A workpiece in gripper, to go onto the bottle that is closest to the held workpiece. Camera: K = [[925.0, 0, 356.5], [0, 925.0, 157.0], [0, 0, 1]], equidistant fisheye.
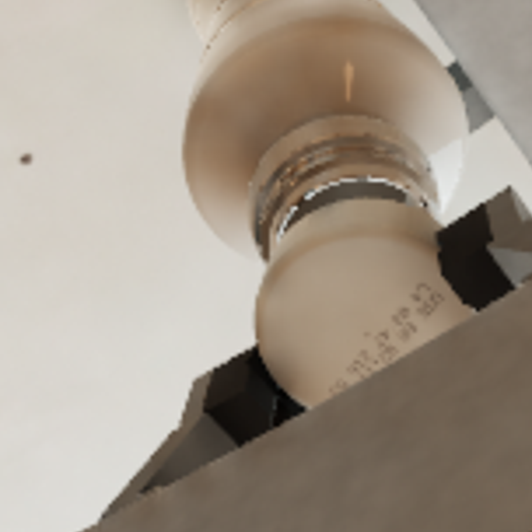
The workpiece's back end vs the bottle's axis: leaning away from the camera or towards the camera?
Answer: towards

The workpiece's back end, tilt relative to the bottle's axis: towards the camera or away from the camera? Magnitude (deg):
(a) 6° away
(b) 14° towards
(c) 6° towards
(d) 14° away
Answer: b

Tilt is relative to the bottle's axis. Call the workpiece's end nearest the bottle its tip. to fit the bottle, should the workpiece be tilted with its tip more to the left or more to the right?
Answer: left

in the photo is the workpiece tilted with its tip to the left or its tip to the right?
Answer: right

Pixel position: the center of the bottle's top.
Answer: [356, 248]

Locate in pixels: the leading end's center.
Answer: [369, 299]

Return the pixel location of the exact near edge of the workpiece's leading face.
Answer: [345, 199]

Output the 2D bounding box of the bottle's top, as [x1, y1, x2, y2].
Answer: [270, 172, 439, 317]

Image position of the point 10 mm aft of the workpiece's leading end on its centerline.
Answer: [366, 325]

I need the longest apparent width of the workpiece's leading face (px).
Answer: 216 px

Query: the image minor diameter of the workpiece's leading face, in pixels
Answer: 193 px

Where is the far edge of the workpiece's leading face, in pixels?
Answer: [392, 390]

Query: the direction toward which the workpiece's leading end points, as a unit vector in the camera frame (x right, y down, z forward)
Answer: [0.07, -0.29, 0.95]

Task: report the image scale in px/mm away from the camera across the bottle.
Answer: 4.2

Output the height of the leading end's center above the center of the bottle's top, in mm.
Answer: 17.2 mm

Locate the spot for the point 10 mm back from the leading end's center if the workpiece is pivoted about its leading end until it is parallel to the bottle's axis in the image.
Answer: [380, 334]

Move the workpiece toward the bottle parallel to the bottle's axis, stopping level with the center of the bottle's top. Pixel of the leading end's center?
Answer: [354, 247]
